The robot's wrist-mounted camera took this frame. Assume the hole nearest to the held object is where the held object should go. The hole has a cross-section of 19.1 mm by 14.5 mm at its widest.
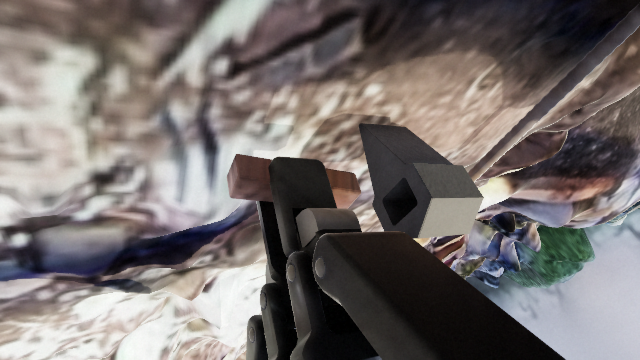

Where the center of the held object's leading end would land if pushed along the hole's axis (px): [391, 192]
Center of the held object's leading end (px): [352, 192]
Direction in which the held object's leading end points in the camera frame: [0.87, 0.11, 0.47]
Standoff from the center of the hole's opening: 22.8 mm
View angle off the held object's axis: 57°
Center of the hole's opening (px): [398, 201]
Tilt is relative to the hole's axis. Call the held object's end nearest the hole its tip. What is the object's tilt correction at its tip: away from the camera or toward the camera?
The tip needs 4° away from the camera.
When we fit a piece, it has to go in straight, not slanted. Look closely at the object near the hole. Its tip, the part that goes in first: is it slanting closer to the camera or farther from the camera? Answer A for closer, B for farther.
A
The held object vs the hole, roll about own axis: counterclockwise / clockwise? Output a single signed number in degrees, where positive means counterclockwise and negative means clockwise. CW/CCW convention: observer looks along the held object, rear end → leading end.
-3
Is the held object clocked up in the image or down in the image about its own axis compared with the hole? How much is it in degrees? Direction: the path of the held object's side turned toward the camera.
Down, 3°
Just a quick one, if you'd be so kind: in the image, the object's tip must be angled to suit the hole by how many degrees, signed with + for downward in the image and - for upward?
-6°
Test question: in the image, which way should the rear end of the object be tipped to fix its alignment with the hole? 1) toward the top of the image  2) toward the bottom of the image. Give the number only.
2
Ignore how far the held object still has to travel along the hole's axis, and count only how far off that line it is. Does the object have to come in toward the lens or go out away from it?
in
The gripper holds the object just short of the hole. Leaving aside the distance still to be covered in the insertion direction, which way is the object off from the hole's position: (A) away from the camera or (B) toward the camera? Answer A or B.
A
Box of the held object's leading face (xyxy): [341, 173, 364, 211]
